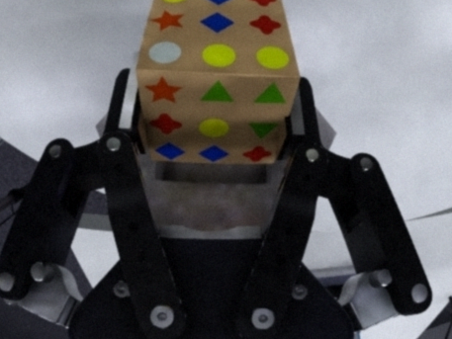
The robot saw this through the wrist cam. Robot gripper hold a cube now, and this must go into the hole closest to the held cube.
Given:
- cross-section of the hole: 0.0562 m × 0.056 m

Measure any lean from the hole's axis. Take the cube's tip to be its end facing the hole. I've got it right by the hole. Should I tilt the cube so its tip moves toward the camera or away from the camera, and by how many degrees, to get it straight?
Tip away from the camera, 7°
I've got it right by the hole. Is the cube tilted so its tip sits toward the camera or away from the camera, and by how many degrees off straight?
Tip toward the camera, 7°
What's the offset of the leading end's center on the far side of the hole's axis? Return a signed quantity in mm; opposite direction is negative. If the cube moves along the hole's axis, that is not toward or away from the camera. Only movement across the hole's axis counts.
+1
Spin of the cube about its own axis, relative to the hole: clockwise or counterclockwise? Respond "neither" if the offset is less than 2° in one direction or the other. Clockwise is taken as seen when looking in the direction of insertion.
neither
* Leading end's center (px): (214, 116)
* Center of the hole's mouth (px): (215, 131)
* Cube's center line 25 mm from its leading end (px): (215, 79)
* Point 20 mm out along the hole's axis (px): (215, 109)
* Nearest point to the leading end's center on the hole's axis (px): (215, 117)
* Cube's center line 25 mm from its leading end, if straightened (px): (214, 84)
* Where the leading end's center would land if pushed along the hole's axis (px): (214, 130)
